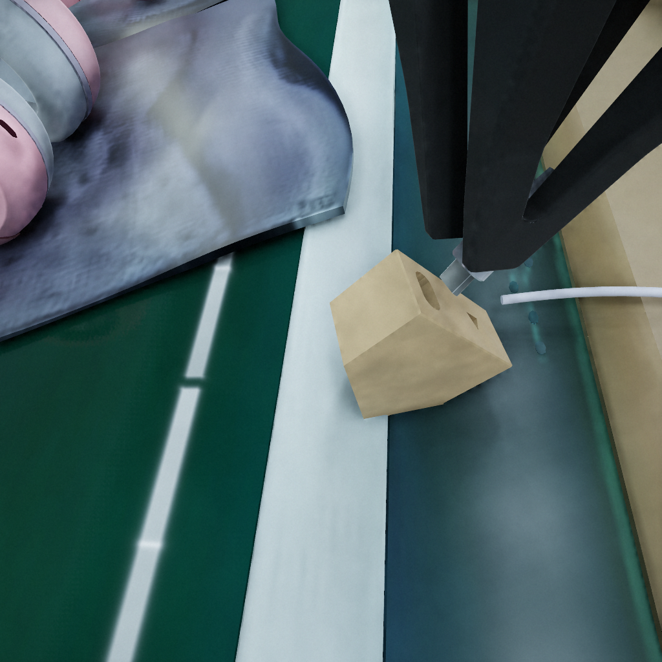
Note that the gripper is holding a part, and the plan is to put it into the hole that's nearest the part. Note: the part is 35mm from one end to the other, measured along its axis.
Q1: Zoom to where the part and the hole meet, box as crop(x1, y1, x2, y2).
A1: crop(390, 260, 490, 360)
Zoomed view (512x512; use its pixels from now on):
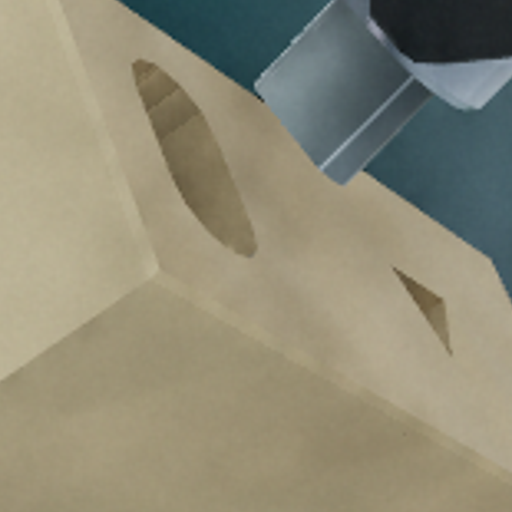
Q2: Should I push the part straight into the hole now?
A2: No. Tilt the part's tail end 12° down in the image and 4° towards the camera, pivoting on its leading end. Move the part 2.1 mm up in the image and 2.3 mm away from the camera. Then guide it straight in.
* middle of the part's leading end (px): [298, 134]
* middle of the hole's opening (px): [194, 156]
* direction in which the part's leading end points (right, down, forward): [-0.58, 0.69, 0.43]
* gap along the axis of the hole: 5.7 mm
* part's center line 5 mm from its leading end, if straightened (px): [382, 76]
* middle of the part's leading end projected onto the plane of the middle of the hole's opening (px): [206, 197]
